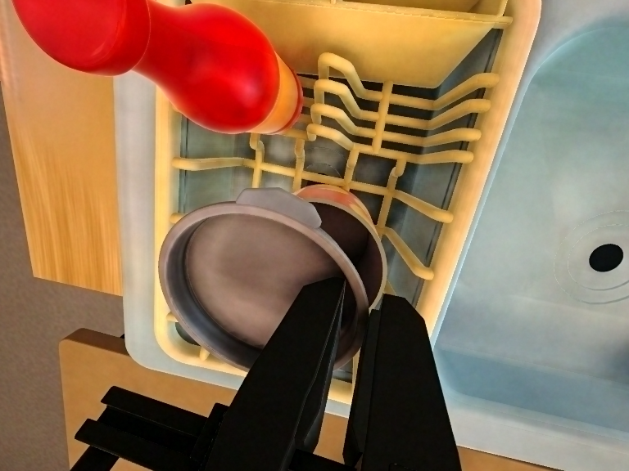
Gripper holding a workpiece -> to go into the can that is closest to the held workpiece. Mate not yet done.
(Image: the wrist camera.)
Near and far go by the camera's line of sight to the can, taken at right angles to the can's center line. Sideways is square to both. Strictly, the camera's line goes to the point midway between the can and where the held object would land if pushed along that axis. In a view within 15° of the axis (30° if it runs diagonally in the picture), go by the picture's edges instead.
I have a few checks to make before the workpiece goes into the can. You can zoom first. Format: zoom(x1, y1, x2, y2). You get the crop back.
zoom(130, 80, 460, 410)
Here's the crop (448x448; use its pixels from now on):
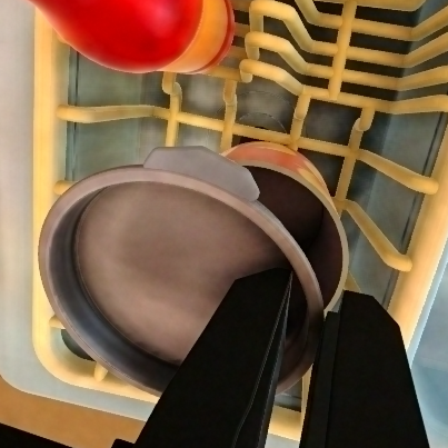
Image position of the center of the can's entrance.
x=245, y=259
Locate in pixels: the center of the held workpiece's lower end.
x=186, y=283
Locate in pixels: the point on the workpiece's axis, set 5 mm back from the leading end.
x=178, y=297
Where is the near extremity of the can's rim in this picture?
x=286, y=173
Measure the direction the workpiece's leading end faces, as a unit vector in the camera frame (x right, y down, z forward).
[0.22, -0.45, 0.87]
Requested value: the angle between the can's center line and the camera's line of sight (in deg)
25°
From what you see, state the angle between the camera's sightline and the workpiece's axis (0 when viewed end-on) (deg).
44°
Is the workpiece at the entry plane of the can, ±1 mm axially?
No
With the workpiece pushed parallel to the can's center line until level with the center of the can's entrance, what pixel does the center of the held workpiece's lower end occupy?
x=212, y=239
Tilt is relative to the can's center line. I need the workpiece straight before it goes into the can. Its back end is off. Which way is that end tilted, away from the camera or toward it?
Away from the camera.
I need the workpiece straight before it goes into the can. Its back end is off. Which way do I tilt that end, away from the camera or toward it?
Toward the camera.
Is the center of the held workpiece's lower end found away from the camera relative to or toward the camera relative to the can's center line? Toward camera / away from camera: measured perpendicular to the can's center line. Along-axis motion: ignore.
Toward
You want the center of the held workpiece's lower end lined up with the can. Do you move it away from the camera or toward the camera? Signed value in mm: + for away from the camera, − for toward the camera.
2
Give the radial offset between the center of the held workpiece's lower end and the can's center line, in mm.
12 mm
